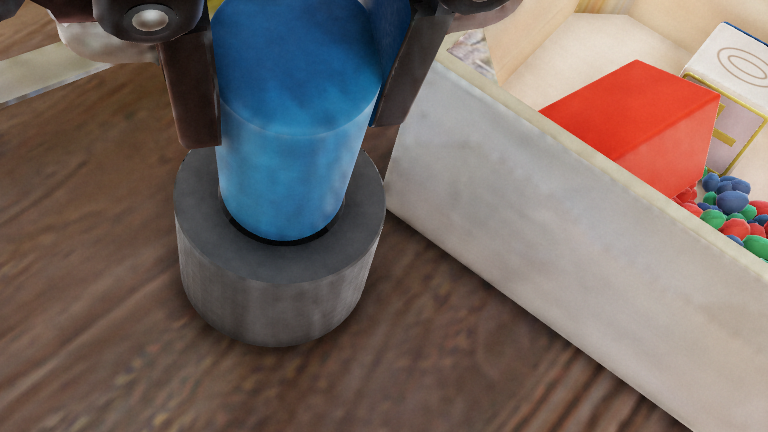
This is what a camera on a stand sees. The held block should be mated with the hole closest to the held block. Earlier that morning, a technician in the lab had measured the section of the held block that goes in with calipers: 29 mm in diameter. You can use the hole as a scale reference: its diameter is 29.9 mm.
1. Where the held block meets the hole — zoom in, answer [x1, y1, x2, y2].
[110, 0, 500, 390]
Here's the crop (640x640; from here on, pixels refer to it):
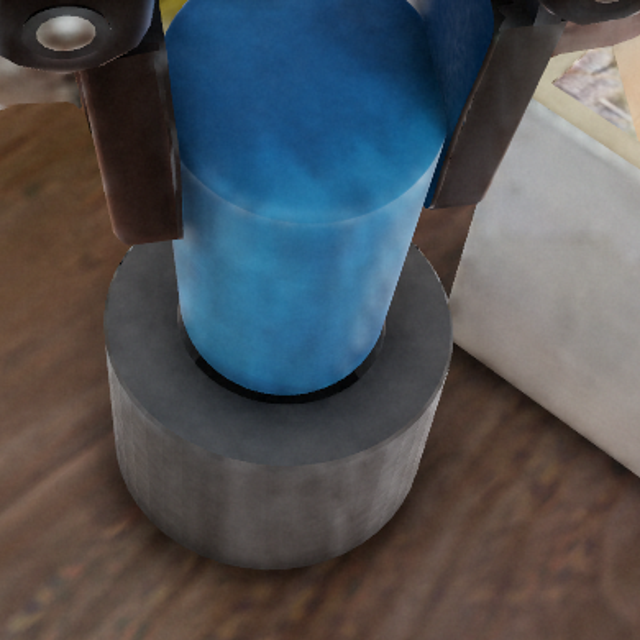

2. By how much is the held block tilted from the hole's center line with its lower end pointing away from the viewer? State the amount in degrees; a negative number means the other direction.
16

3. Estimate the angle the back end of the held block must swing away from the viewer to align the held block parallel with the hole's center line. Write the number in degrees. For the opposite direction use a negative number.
16

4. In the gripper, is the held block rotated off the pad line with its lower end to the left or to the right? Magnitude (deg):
right, 1°
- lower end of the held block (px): (284, 298)
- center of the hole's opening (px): (283, 315)
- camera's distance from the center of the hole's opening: 18.3 cm
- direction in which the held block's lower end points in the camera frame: [-0.16, 0.31, 0.94]
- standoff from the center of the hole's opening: 4.7 mm
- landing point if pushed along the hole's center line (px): (282, 317)
